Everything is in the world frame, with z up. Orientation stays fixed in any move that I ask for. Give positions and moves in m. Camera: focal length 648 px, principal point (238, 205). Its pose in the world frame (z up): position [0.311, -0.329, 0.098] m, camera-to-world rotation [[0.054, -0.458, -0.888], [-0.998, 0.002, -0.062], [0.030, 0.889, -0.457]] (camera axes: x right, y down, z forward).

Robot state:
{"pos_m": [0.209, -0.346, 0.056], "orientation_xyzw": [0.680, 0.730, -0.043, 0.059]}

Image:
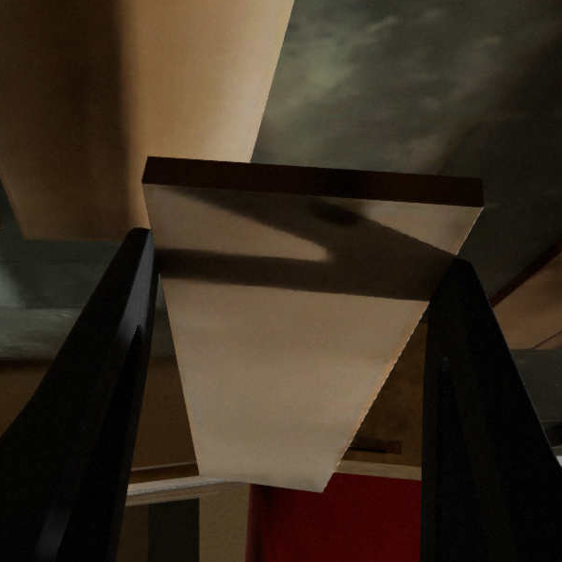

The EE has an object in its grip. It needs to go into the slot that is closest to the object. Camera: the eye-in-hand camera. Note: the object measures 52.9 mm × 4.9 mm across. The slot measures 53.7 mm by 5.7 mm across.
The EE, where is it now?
[0.209, -0.346, 0.056]
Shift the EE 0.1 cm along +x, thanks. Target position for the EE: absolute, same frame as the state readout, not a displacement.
[0.210, -0.346, 0.056]
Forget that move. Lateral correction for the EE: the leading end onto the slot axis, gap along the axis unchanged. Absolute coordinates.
[0.211, -0.382, 0.042]
